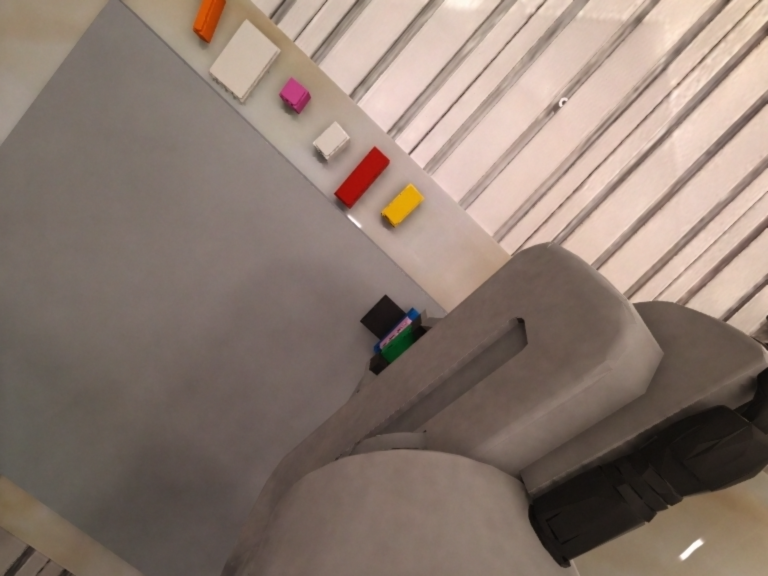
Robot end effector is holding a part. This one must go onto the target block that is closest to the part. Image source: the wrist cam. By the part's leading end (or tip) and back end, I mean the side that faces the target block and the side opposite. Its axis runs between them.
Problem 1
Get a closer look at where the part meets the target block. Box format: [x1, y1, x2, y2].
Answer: [340, 290, 440, 390]
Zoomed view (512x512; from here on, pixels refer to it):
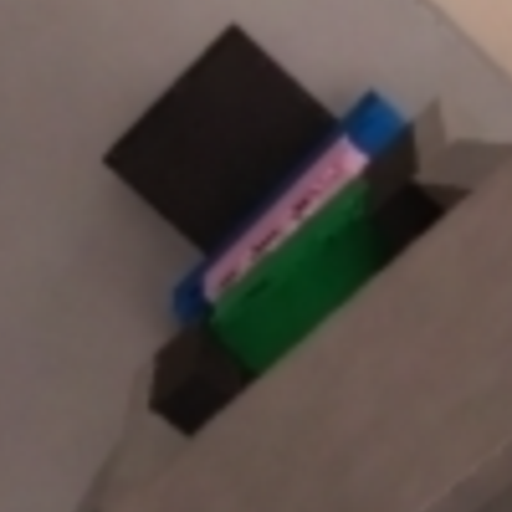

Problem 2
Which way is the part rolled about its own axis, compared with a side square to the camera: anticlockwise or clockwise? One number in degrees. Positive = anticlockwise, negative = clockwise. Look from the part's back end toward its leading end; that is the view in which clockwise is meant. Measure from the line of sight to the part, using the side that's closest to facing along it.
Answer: -36

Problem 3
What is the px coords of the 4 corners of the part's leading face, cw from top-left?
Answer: (217, 295), (380, 153), (462, 234), (296, 372)

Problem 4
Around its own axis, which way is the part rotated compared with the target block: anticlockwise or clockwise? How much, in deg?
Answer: clockwise, 1°

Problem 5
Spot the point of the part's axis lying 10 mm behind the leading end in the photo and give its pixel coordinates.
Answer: (331, 299)

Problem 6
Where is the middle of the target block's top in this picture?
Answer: (314, 262)

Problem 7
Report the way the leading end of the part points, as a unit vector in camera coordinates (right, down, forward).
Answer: [0.15, -0.27, 0.95]

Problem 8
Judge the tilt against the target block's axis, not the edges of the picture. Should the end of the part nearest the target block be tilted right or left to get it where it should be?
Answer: left

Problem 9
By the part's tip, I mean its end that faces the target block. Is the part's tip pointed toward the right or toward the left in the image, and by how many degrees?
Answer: Toward the right, 11°

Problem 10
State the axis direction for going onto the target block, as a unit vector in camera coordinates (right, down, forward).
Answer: [-0.02, -0.14, 0.99]

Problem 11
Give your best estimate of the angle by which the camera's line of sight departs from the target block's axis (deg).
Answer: 19°

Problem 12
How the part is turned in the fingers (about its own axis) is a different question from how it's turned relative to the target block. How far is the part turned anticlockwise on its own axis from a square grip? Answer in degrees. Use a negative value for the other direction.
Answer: -1

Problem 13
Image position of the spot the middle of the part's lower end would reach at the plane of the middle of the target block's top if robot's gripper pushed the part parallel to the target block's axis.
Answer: (325, 221)

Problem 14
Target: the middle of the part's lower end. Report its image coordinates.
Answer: (337, 265)

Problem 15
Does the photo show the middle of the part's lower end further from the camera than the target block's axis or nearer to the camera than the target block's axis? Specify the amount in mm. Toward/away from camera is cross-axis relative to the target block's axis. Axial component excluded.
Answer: nearer, 6.0 mm

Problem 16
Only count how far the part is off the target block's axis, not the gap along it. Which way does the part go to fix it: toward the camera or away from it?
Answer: Away from the camera, 6.0 mm.
